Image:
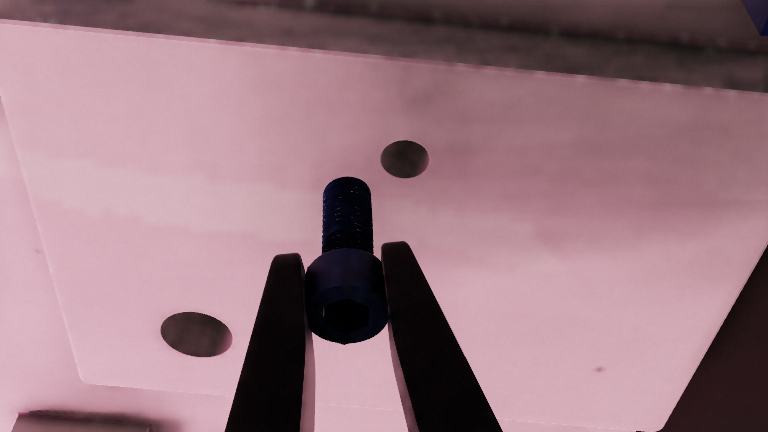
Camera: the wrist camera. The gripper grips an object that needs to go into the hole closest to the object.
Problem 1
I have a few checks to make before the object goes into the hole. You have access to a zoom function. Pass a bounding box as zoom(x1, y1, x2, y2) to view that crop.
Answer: zoom(200, 90, 510, 400)
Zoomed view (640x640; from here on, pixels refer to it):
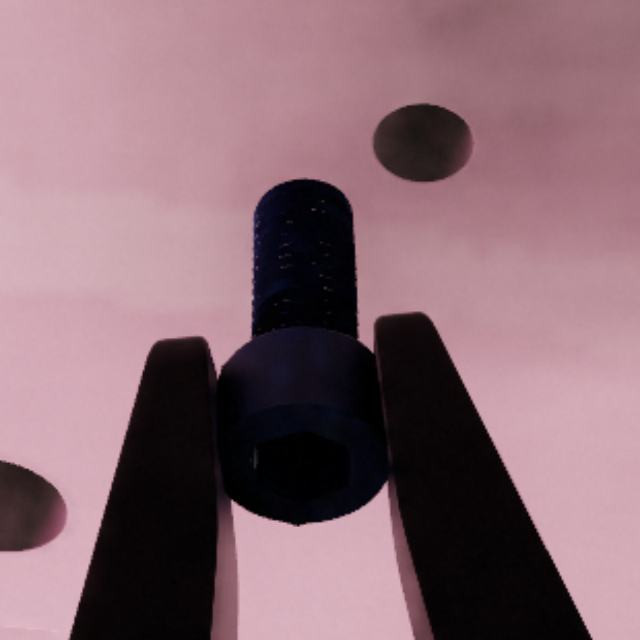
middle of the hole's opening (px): (423, 144)
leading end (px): (303, 213)
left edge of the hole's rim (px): (373, 140)
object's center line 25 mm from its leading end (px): (304, 429)
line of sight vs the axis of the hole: 39°
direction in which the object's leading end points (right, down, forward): [-0.04, -0.65, 0.76]
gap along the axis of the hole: 15 mm
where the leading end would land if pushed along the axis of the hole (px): (316, 102)
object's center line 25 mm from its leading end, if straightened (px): (277, 441)
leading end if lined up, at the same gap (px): (418, 255)
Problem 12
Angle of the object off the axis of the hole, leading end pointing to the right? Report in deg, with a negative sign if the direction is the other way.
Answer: -4
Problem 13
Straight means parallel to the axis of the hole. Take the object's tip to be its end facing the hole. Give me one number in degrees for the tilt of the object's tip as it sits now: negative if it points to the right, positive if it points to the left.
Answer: +4°
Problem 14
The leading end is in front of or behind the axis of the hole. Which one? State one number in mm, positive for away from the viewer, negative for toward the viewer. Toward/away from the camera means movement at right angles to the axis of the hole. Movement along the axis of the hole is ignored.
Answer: -4
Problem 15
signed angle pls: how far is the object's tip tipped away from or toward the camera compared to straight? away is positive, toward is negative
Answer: +3°
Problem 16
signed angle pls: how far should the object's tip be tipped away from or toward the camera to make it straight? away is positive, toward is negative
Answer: -3°
